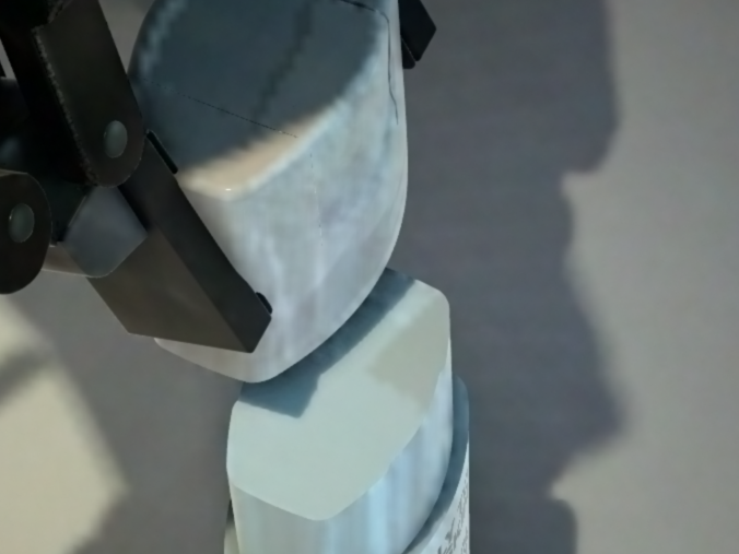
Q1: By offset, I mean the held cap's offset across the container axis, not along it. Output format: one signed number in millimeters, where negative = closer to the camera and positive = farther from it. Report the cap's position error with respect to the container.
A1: 20
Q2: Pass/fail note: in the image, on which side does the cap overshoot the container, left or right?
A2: Left
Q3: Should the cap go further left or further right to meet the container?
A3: right
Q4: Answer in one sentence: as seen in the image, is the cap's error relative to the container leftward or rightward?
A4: Its error is leftward.
